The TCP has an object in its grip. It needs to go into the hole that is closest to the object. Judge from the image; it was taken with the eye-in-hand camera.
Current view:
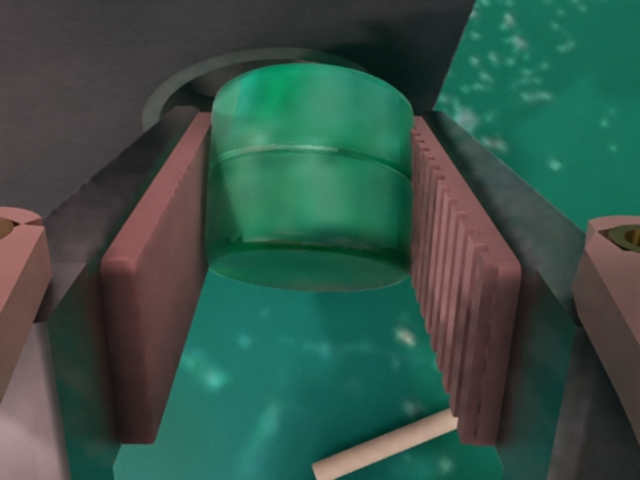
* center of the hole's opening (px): [265, 120]
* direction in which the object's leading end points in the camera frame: [0.06, -0.96, 0.26]
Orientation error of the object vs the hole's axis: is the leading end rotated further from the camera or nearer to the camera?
nearer
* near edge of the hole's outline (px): [253, 59]
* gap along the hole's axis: 7 mm
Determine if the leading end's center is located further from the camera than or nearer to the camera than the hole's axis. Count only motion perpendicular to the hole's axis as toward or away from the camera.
nearer
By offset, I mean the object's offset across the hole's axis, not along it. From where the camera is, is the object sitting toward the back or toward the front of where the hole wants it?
front
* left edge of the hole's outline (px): [162, 133]
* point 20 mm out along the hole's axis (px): [277, 222]
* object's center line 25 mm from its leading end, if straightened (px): [336, 258]
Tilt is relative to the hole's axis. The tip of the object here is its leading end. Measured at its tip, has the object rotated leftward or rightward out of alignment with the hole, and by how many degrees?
Rightward, 11.0°
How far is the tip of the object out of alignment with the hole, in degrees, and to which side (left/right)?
11.0 degrees, right
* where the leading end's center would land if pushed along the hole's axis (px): [308, 71]
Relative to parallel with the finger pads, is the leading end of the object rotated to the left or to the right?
right
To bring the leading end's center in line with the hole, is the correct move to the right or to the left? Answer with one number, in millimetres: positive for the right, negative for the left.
-8
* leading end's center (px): [313, 109]
